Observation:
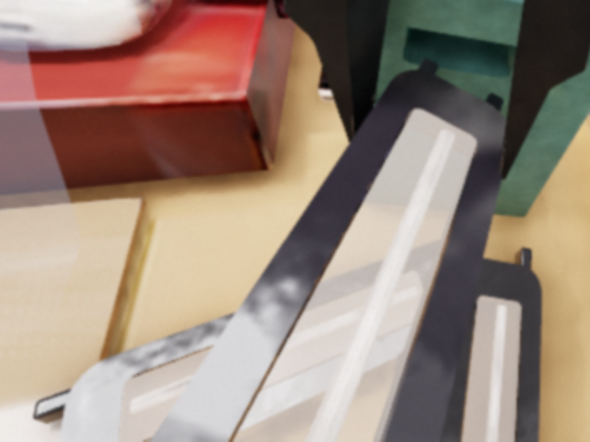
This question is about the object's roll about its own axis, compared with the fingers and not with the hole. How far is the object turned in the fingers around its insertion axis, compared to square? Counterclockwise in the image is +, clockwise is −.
-21°

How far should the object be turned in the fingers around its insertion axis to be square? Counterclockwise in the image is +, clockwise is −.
21°

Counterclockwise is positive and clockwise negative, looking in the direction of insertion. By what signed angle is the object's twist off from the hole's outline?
-12°

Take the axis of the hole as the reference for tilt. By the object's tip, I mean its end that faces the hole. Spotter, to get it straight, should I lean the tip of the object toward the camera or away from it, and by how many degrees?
Toward the camera, 8°

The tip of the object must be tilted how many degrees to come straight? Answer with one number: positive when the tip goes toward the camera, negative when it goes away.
+8°

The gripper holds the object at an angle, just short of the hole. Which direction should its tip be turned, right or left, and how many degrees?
Left, 13 degrees

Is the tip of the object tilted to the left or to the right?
The tip is tilted to the right.

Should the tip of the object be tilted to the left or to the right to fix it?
The tip should be tilted to the left.
